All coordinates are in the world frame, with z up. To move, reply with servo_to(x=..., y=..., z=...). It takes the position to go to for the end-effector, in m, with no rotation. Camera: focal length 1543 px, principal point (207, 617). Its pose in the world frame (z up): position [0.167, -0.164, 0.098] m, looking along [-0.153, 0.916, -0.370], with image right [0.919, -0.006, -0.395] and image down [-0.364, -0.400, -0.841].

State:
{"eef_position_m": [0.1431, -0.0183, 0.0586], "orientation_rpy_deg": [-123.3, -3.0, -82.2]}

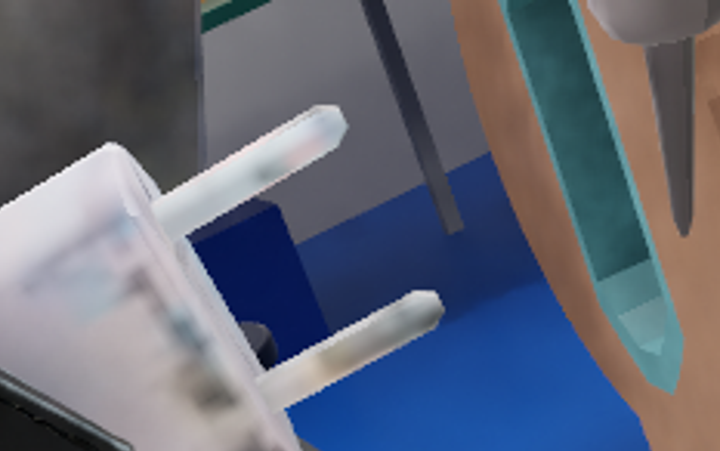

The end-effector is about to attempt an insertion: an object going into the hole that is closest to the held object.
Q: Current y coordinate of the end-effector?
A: -0.0183
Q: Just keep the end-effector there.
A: servo_to(x=0.1431, y=-0.0183, z=0.0586)
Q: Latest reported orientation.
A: [-123.3, -3.0, -82.2]
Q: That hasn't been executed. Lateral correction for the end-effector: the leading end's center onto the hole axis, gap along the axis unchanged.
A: servo_to(x=0.1443, y=-0.0273, z=0.0577)
